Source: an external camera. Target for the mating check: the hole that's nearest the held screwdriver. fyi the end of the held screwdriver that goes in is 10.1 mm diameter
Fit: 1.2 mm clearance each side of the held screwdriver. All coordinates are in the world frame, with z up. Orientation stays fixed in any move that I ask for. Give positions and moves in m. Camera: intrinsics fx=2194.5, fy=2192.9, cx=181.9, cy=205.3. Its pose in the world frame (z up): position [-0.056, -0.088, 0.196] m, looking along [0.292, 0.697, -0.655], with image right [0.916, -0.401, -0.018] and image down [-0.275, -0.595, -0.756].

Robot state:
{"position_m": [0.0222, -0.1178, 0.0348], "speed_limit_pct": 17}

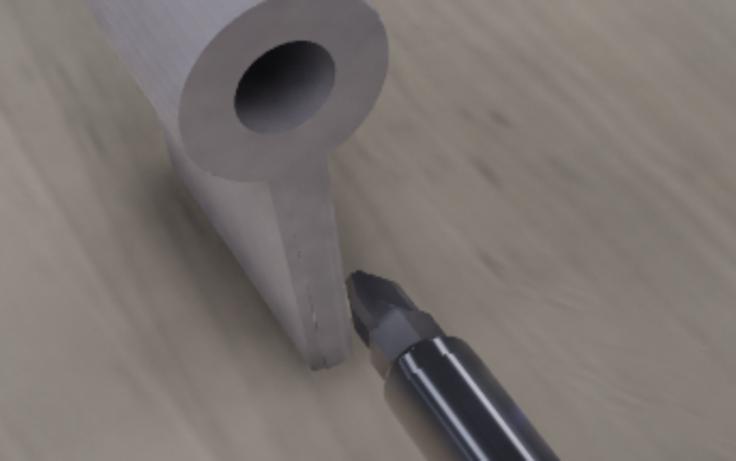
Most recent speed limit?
17%

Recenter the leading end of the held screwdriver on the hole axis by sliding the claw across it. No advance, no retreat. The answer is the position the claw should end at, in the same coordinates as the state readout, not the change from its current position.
[0.0276, -0.1178, 0.0381]
